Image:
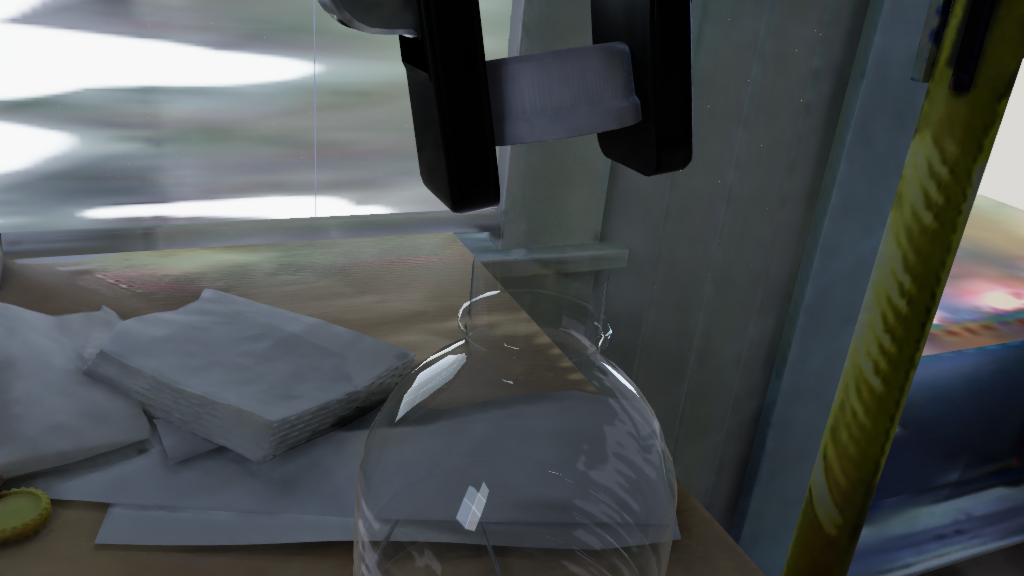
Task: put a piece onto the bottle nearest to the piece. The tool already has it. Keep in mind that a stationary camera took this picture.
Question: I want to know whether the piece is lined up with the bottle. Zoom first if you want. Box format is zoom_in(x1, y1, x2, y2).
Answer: zoom_in(240, 0, 780, 540)
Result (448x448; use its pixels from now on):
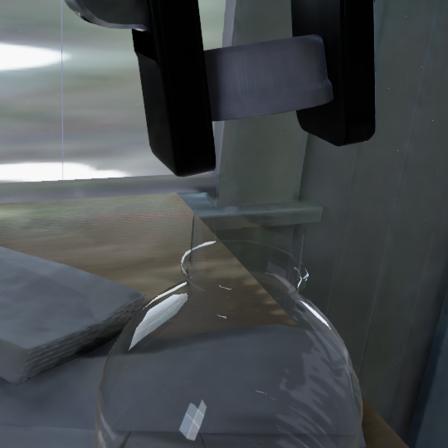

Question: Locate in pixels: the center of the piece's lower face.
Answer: [258, 109]

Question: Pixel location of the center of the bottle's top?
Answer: [245, 263]

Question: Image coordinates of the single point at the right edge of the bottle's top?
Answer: [310, 271]

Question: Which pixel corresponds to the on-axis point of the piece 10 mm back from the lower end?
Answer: [252, 55]

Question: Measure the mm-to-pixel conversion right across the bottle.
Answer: 4.7

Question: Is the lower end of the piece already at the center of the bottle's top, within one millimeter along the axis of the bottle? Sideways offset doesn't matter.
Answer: No

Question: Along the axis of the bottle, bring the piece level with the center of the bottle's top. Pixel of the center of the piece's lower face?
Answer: [241, 267]

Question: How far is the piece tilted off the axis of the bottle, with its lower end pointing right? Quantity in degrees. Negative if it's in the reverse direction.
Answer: 14

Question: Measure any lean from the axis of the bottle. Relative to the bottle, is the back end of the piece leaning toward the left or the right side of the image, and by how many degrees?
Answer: Toward the left side, 14 degrees

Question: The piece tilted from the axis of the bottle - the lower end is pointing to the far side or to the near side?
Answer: Near side

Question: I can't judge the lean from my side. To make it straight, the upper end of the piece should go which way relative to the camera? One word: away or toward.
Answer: toward

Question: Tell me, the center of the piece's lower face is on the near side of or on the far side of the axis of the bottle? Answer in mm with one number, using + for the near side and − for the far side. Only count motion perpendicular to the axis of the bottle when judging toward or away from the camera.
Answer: 2.0
